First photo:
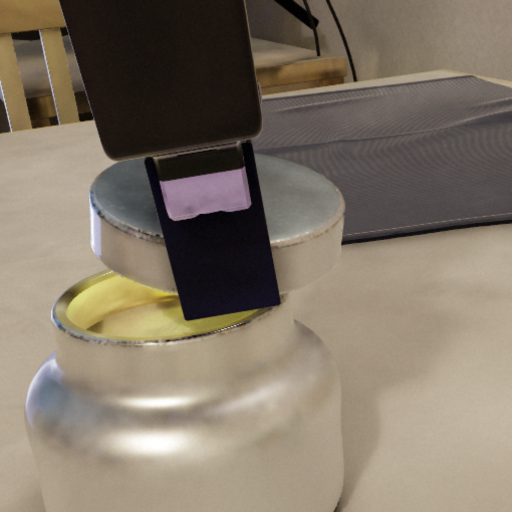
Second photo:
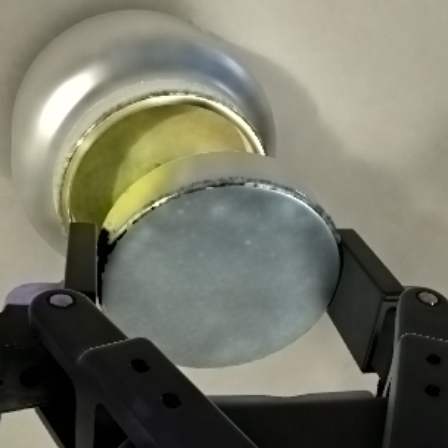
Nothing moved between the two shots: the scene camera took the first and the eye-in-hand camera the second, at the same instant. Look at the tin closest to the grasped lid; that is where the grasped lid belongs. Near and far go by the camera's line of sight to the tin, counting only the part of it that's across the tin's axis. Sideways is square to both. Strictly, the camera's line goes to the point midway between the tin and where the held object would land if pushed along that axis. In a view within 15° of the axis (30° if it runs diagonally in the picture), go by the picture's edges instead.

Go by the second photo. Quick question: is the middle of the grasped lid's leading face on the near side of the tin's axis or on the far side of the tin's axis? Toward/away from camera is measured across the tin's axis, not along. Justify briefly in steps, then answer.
The second photo: leading end at (216, 254), tin at (168, 198)
The first photo: leading end at (217, 239), tin at (170, 292)
Let g be the gap along the axis, d the offset away from the second photo's camera, and s the offset to the right in the second photo
s ≈ 4.1 mm
In the second photo it looks 19.0 mm out along the axis: 0.5 g + 0.87 d - 0.02 s = 19.0
In the first photo it looks 11.9 mm out along the axis: 0.94 g + 0.15 d + 0.32 s = 11.9
Solving: g = 8.5 mm, d = 17.0 mm
Final answer: Far side

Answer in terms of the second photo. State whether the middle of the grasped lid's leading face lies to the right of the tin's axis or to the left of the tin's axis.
Right

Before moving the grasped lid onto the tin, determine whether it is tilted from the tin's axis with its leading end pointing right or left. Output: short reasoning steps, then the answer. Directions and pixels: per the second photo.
Leading end at (216, 254)
10 mm back along its center line: (221, 278)
If it were straight, that would be at (227, 274)
The difference has a component of 7.4 px left
At about 3.95 px/mm, that's 7.4 / 3.95 = 1.9 mm
Its back end leans asin(1.9 / 10) = 11° that way, so its leading end points right
Final answer: Right

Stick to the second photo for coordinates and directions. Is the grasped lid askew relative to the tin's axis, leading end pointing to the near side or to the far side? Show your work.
Leading end at (216, 254)
10 mm back along its center line: (221, 278)
If it were straight, that would be at (227, 274)
The difference has a component of 1.4 px to the far side
At about 3.09 px/mm, that's 1.4 / 3.09 = 0.5 mm
Its back end leans asin(0.5 / 10) = 3° that way, so its leading end points to the near side
Final answer: Near side
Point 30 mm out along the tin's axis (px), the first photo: (154, 172)
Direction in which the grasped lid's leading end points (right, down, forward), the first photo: [-0.07, 0.82, 0.57]
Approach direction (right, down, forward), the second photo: [-0.12, -0.43, 0.90]
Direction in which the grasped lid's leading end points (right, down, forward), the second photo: [0.02, -0.54, 0.84]
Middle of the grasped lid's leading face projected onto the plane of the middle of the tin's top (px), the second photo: (207, 238)
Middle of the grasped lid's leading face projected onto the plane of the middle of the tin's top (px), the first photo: (220, 271)

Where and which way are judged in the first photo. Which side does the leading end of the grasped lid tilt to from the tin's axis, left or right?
Left

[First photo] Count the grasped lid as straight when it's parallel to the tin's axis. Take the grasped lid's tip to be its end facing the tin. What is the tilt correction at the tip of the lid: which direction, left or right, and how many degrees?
Right, 7°
